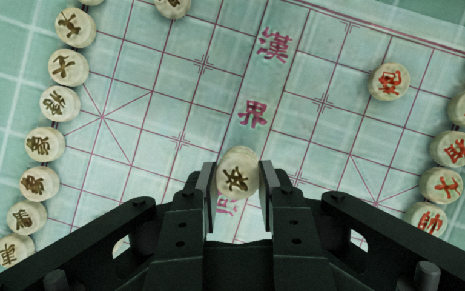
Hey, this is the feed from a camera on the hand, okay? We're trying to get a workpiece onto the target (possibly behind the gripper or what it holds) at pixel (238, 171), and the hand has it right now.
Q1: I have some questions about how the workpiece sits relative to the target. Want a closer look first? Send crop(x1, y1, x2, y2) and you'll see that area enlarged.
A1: crop(190, 110, 290, 210)
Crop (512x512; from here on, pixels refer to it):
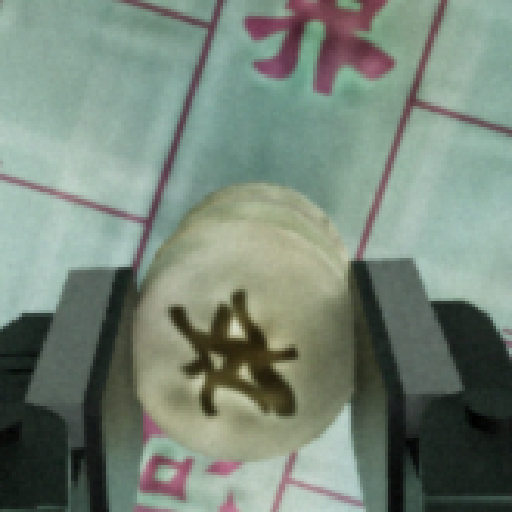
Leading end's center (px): [243, 326]
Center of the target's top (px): [246, 317]
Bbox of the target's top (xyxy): [138, 209, 354, 422]
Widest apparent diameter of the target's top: 217 px
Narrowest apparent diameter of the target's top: 212 px
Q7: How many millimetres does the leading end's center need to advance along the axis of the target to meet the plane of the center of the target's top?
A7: Unclear when looking along the axis: probably 0 to 9 mm. A look from the side would help.
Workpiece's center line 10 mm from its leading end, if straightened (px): [241, 344]
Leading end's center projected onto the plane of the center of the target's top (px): [243, 318]
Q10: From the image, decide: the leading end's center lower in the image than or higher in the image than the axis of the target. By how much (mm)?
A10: 0 mm
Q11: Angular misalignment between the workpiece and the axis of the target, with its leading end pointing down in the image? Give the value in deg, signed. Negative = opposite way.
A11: -8
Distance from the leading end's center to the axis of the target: 0 mm
